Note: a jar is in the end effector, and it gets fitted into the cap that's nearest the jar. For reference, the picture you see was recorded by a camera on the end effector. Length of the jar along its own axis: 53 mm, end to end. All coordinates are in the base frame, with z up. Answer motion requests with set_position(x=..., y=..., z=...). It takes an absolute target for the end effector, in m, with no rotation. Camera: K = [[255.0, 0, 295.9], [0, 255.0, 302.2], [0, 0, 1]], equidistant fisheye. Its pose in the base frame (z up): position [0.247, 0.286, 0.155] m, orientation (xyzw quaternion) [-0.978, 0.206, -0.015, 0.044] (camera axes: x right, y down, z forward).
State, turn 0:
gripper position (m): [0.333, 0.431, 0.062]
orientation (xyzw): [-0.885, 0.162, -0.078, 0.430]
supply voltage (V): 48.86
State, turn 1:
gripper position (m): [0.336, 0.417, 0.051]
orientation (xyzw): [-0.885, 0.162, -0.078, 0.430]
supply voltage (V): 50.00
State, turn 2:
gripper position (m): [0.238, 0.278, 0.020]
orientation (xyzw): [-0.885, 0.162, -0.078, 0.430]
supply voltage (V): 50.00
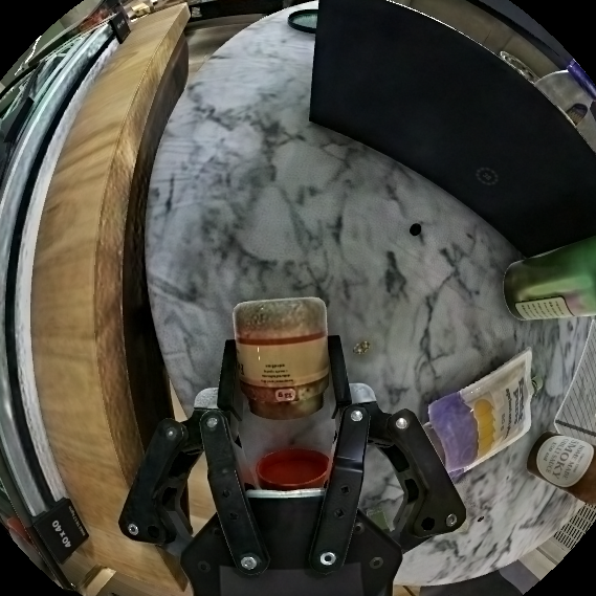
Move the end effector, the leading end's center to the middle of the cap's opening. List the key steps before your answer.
Now at [0.238, 0.278, 0.020]
Move by [-0.013, -0.038, -0.004]
x: 0.238 - 0.013 = 0.225
y: 0.278 - 0.038 = 0.240
z: 0.020 - 0.004 = 0.016
Answer: set_position(x=0.225, y=0.240, z=0.016)
